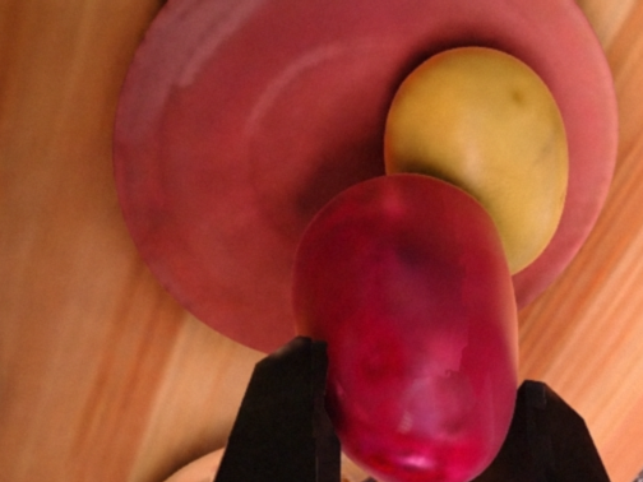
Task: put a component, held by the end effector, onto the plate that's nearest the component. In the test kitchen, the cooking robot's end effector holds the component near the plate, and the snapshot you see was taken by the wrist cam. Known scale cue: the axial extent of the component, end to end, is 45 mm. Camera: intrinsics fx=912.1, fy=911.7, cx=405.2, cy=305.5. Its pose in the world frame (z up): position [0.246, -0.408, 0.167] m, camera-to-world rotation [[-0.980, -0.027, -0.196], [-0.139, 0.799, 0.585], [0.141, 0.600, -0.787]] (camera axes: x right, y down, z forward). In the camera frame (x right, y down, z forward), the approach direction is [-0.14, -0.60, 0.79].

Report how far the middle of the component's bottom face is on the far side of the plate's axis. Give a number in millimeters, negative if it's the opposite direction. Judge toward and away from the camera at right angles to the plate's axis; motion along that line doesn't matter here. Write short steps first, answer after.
Leading end at (393, 272), plate at (372, 170)
Gap along the axis ≈ 28.1 mm
Pushed straight on, it lands at (374, 191)
Its miss has a component of 21.5 px to the far side
Scale that way ≈ 4.42 px/mm
Offset = 21.5 / 4.42 = 4.9 mm
=> 4.9

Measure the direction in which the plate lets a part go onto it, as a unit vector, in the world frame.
[0.00, 0.00, -1.00]

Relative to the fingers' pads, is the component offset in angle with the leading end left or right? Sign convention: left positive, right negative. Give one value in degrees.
0

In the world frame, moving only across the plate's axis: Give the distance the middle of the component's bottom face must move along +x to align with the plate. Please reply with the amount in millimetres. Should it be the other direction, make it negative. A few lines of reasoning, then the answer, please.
Move right ≈ 0.4 mm, along [-0.95, -0.31, 0.00]
Move to the far side ≈ -4.9 mm, along [-0.31, 0.95, 0.00]
x: 0.4 × -0.95 + -4.9 × -0.31 = 1.1 mm
=> 1.1

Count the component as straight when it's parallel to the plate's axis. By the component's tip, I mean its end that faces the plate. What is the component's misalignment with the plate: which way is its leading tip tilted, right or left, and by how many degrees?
Right, 2 degrees

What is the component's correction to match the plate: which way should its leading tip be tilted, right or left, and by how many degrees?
Left, 2 degrees

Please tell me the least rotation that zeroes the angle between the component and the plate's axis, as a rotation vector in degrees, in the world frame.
[1, -2, 0]

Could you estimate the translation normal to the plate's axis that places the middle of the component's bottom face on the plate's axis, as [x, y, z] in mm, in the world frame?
[1.1, -4.8, 0.0]
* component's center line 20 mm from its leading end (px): (406, 346)
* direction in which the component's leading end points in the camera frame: [-0.11, -0.62, 0.78]
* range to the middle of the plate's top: 18.1 cm
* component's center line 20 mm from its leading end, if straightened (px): (409, 344)
